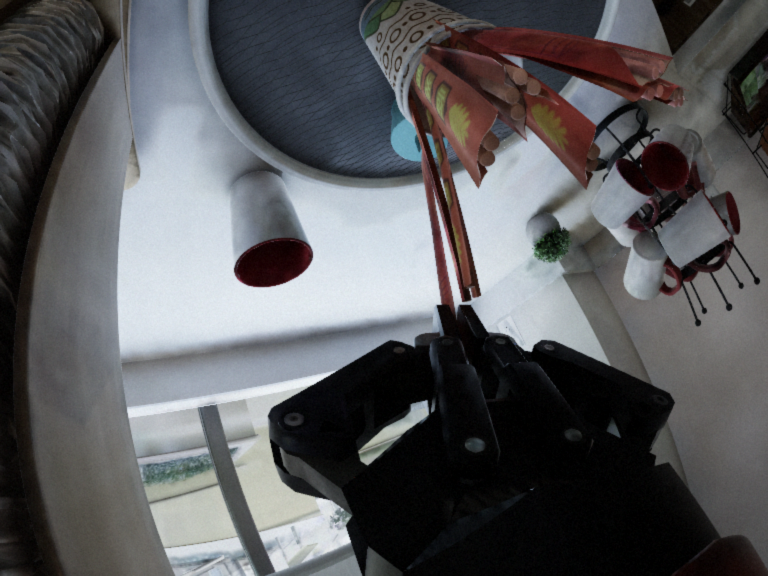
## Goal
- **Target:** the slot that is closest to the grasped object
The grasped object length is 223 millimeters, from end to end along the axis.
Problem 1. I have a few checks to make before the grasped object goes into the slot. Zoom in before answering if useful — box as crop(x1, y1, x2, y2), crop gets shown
crop(330, 100, 500, 270)
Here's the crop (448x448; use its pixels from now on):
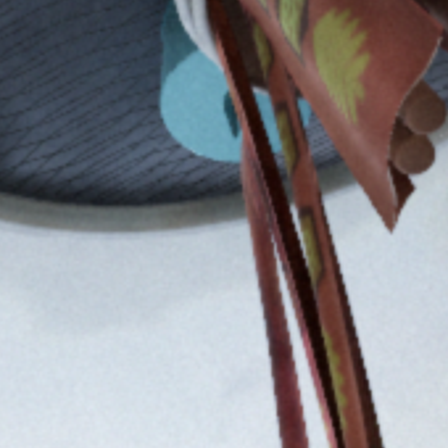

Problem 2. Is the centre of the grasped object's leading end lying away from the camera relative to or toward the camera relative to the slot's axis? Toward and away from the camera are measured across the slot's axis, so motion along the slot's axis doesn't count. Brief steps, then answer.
Leading end at [241, 151], slot at [235, 105]
Gap along the axis ≈ 7.2 mm
Pushed straight in, it lands at [241, 139]
Its miss has a component of 33.7 px away from the camera
Scale that way ≈ 2.17 px/mm
Offset = 33.7 / 2.17 = 15.5 mm
Answer: away

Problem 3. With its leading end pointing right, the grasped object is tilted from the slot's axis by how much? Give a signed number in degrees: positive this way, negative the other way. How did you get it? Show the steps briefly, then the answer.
Leading end at [241, 151]
50 mm back along its center line: [254, 217]
If it were straight, that would be at [245, 246]
The difference has a component of 10.1 px right
At about 3.12 px/mm, that's 10.1 / 3.12 = 3.2 mm
Its back end leans asin(3.2 / 50) = 4° that way, so its leading end points left
Answer: -4

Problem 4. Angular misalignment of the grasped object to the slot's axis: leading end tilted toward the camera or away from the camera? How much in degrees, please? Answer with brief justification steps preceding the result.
Leading end at [241, 151]
50 mm back along its center line: [254, 217]
If it were straight, that would be at [245, 246]
The difference has a component of 25.5 px toward the camera
At about 2.24 px/mm, that's 25.5 / 2.24 = 11.4 mm
Its back end leans asin(11.4 / 50) = 13° that way, so its leading end points away from the camera
Answer: 13° away

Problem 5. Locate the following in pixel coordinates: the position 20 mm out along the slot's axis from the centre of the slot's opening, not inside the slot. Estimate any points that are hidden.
[237, 139]

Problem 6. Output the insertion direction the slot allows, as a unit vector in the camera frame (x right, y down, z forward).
[0.05, -0.87, 0.49]
